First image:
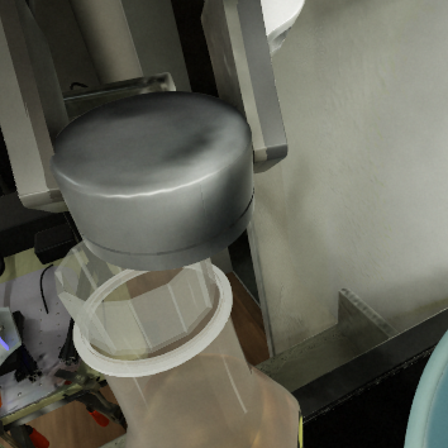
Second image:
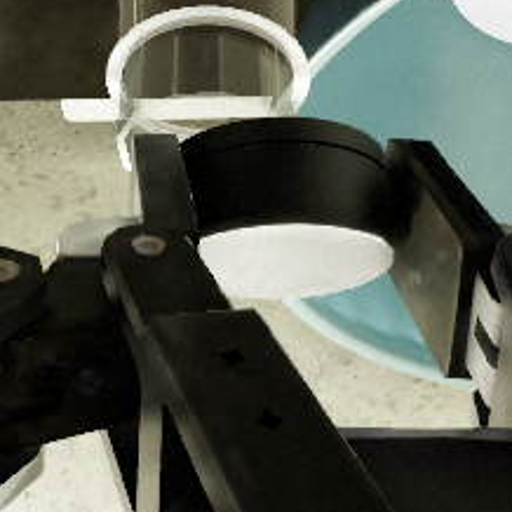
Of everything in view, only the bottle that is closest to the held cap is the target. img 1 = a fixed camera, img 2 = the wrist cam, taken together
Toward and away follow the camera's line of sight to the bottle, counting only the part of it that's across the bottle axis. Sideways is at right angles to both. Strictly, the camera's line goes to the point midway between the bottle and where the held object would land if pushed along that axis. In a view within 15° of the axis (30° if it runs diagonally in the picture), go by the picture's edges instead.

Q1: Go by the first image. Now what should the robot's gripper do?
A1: Swing the held cap's tail end 3.3° left and 10.8° farther from the camera, pivoting on its leading end. Move the held cap 11.5 mm left and 3.5 mm closer to the camera. Then push it straight on.
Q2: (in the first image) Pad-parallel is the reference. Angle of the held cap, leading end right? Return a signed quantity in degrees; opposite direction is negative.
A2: -0.2
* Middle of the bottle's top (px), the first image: x=130, y=253
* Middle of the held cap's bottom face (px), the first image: x=169, y=208
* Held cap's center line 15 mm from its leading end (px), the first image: x=156, y=146
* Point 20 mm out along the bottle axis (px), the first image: x=93, y=168
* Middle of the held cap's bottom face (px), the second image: x=271, y=165
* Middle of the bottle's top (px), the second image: x=206, y=149
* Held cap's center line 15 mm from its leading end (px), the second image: x=280, y=247
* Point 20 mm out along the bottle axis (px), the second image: x=205, y=245
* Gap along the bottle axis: 5.8 mm
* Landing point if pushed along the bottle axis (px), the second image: x=270, y=138
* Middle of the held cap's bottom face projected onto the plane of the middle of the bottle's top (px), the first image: x=176, y=229
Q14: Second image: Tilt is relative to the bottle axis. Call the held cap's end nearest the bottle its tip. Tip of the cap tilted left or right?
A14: Left
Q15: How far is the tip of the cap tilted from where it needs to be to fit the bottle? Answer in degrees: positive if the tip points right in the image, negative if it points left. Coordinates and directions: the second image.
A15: -2.9°
